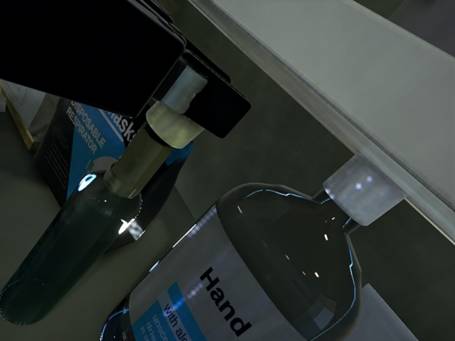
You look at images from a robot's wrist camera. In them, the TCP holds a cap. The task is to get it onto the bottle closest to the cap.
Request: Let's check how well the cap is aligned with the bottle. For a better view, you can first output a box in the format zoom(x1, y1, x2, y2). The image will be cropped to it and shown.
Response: zoom(100, 100, 200, 200)
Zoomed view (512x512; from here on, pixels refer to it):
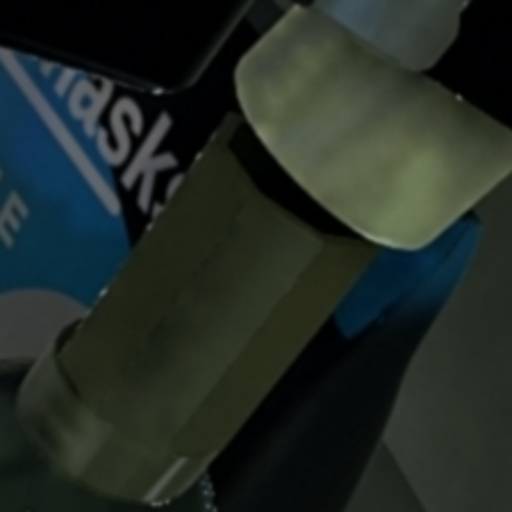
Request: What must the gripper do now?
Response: Swing the cap's rear end 8° to the left and 3° nearer to the camera, pivoting on its leading end. Move the cap 0.8 mm to the left and 1.5 mm further from the camera. Then guide it straight on.
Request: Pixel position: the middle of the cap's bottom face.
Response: (330, 159)
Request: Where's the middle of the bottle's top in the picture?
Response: (304, 180)
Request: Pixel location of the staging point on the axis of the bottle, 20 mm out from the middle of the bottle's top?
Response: (417, 28)
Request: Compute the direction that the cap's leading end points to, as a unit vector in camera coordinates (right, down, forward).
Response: [-0.74, 0.62, 0.26]
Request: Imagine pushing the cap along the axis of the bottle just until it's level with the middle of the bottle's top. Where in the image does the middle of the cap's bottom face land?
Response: (307, 190)
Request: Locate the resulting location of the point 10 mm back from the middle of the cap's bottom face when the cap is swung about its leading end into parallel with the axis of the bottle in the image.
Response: (387, 83)
